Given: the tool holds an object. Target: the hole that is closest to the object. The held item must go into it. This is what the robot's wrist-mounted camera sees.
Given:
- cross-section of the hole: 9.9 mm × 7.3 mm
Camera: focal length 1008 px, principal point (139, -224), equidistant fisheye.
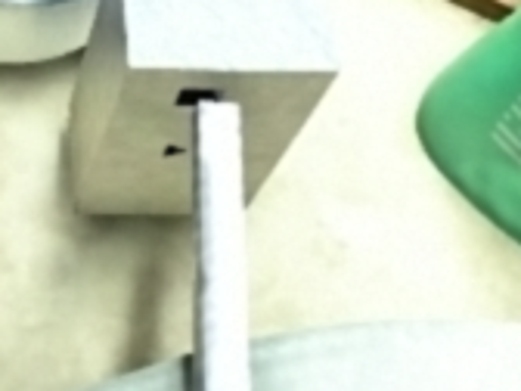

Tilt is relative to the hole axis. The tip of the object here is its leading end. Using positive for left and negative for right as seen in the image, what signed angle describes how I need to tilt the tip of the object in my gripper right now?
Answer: 6°
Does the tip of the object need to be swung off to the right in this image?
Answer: No.
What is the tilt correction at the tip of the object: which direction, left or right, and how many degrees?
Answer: Left, 6°
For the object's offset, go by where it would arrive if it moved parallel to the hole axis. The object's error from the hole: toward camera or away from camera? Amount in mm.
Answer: Toward camera, 7.2 mm.
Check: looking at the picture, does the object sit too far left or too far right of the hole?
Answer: Too far right
